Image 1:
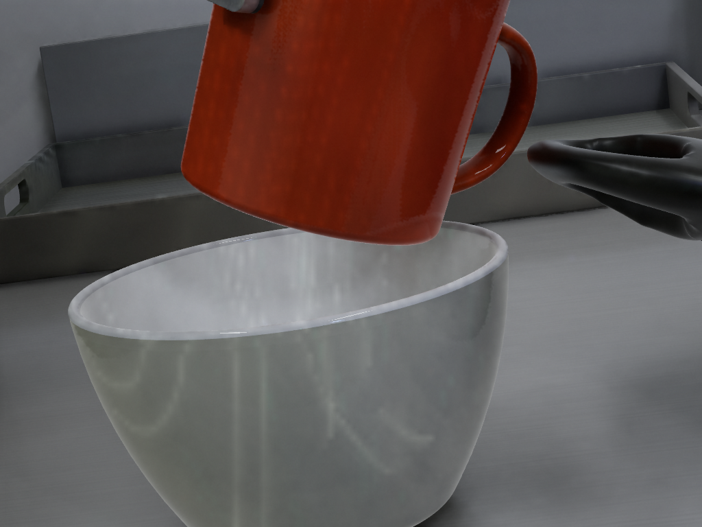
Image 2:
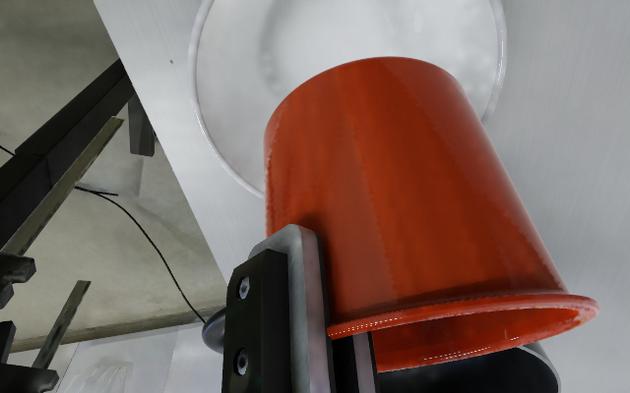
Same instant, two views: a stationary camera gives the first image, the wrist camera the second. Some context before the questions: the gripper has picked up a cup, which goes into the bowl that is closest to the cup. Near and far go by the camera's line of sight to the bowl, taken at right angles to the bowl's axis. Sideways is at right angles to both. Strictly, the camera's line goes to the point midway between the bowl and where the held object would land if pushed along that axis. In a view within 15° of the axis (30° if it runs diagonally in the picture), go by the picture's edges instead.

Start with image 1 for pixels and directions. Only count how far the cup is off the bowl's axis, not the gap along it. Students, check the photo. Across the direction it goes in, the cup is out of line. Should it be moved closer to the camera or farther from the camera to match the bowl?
Closer

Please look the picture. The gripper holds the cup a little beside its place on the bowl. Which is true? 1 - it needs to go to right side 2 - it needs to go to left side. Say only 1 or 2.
2

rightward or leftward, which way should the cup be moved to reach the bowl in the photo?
leftward

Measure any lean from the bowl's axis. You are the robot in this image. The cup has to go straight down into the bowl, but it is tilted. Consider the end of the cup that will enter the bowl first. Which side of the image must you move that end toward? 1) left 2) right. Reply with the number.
2

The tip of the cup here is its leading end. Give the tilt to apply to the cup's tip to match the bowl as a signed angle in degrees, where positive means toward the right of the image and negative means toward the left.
+22°

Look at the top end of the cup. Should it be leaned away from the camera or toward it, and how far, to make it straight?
Away from the camera, 3 degrees
